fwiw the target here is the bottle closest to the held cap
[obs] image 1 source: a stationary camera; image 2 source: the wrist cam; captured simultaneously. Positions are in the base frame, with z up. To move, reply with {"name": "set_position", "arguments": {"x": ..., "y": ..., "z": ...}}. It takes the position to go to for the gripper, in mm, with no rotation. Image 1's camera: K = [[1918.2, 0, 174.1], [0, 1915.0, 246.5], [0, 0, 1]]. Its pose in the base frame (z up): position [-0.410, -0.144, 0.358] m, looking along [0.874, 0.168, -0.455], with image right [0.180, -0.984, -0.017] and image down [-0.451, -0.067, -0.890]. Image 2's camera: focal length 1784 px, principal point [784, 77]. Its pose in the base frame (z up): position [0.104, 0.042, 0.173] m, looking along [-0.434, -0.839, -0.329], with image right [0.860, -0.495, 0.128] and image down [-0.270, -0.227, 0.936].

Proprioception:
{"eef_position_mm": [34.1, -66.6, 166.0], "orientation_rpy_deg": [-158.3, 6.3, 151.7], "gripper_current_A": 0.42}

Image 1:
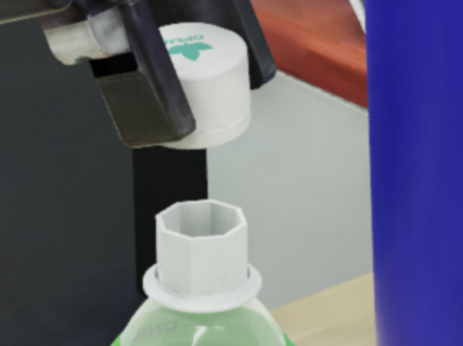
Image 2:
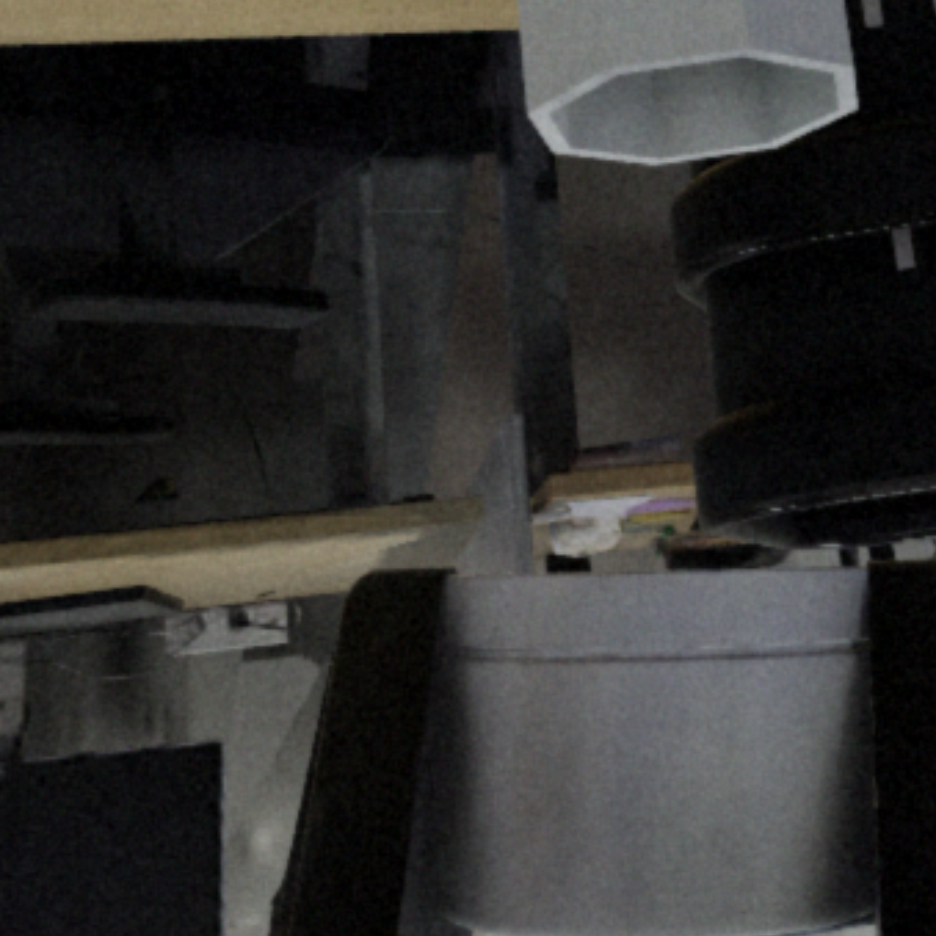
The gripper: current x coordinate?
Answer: 34.1 mm

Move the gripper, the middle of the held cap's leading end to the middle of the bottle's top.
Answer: {"name": "set_position", "arguments": {"x": 40.1, "y": -67.6, "z": 134.6}}

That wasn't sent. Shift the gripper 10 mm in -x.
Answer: {"name": "set_position", "arguments": {"x": 24.1, "y": -66.6, "z": 166.0}}
